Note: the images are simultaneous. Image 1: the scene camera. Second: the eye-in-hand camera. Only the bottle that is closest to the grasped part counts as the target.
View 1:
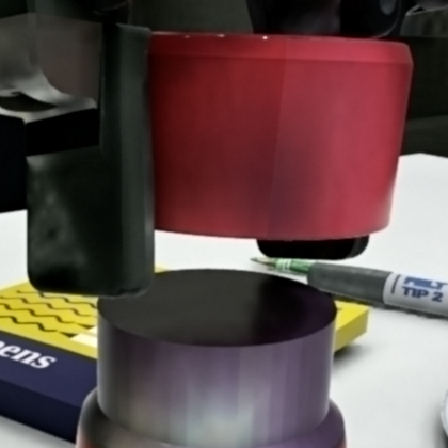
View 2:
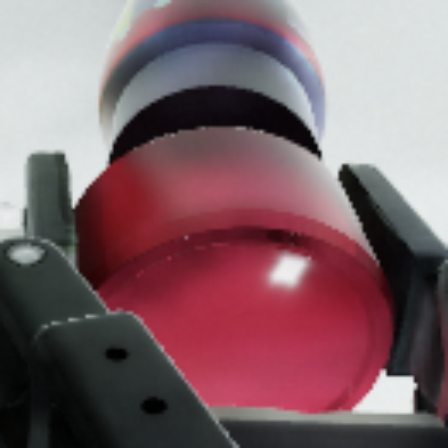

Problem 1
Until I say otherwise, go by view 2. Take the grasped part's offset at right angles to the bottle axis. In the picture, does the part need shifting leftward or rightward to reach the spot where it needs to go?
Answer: It needs shifting rightward.
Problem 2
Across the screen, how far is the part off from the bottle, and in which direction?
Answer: 2.1 mm to the left
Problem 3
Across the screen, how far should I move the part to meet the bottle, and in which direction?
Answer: 2.1 mm to the right
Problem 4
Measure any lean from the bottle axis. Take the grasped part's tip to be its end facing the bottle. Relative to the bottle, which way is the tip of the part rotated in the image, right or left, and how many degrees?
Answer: Left, 6 degrees
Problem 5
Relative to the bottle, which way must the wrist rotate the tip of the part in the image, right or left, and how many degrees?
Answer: Right, 6 degrees
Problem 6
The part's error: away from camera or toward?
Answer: Away from the camera.
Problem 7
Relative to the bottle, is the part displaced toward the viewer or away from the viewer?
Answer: Away from the viewer
